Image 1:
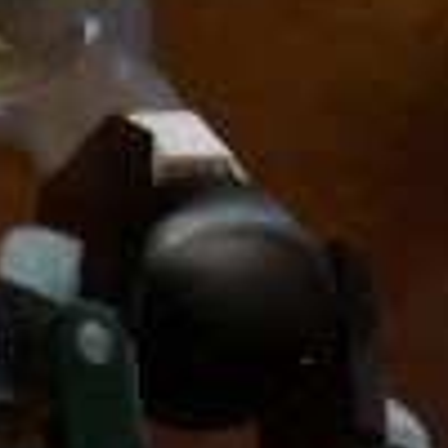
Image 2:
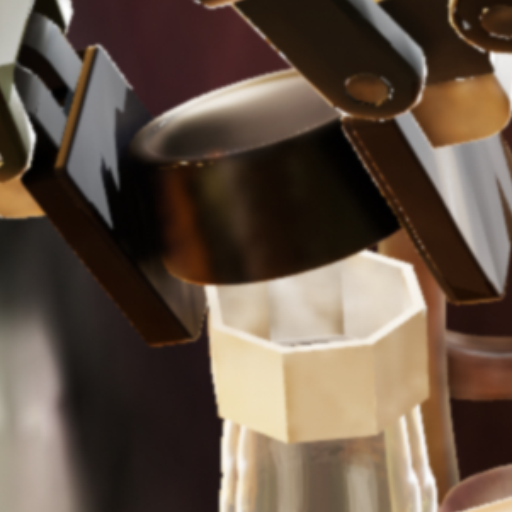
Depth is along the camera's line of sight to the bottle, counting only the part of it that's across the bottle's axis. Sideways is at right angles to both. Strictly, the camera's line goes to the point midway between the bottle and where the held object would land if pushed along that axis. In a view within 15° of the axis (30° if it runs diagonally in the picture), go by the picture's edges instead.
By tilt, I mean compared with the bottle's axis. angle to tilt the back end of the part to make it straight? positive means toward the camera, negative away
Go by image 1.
-15°
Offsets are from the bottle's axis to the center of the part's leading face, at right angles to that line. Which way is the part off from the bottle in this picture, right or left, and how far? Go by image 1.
Left, 3 mm
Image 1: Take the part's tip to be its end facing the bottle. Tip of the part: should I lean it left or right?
Left.
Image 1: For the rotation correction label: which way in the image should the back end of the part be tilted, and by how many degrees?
Right, 2°
